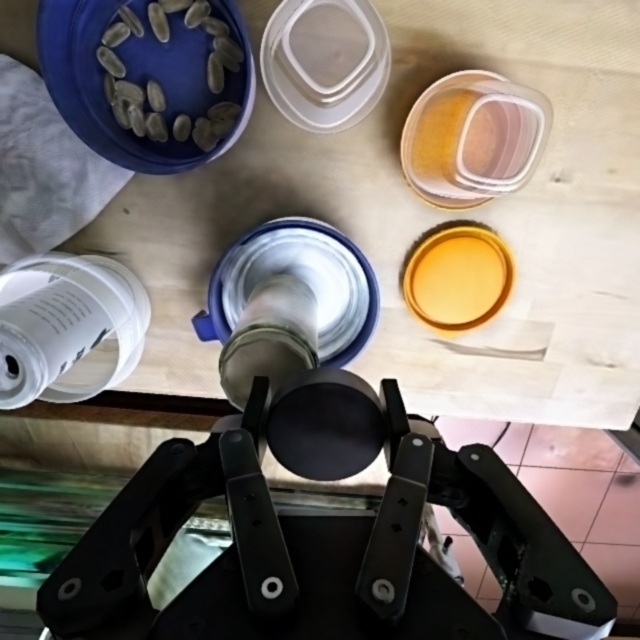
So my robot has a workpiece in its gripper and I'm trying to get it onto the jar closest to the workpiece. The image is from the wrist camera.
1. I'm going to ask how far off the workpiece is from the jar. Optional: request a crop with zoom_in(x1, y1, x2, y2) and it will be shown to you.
zoom_in(200, 240, 530, 570)
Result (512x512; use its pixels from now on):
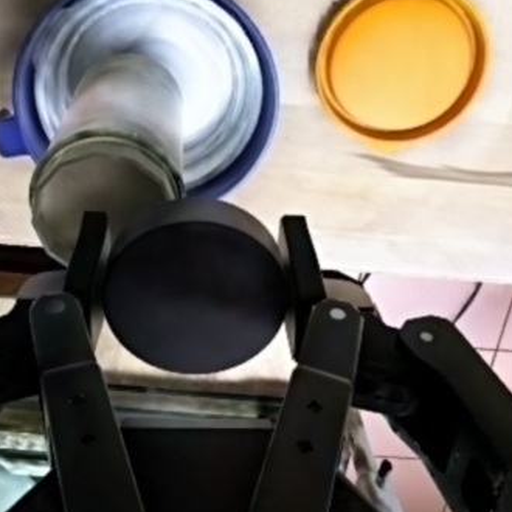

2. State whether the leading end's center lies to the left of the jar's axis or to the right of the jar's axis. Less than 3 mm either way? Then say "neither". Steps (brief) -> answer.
Leading end at (194, 275), jar at (103, 218)
Gap along the axis ≈ 16.7 mm
Pushed straight on, it lands at (193, 242)
Its miss has a component of 91.8 px right
Scale that way ≈ 3.29 px/mm
Offset = 91.8 / 3.29 = 27.9 mm
Answer: right

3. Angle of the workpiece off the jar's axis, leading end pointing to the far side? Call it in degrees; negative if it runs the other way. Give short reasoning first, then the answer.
If it were straight, the workpiece would be seen about 35° from end-on
It's seen about 35° from end-on
Its rear end leans 35 - 35 = 0°
Answer: 0

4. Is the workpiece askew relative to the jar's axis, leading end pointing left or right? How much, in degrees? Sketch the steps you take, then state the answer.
Leading end at (194, 275)
10 mm back along its center line: (194, 297)
If it were straight, that would be at (195, 297)
The difference has a component of 0.4 px left
At about 3.72 px/mm, that's 0.4 / 3.72 = 0.1 mm
Its rear end leans asin(0.1 / 10) = 1° that way, so its leading end points right
Answer: 1 deg right

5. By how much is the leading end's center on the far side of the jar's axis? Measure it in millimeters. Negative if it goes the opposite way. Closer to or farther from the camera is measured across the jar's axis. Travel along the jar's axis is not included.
5.9
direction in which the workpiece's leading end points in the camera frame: [0.01, -0.37, 0.93]
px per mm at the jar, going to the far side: 2.9
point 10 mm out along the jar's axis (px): (99, 236)
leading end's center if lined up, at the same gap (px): (97, 249)
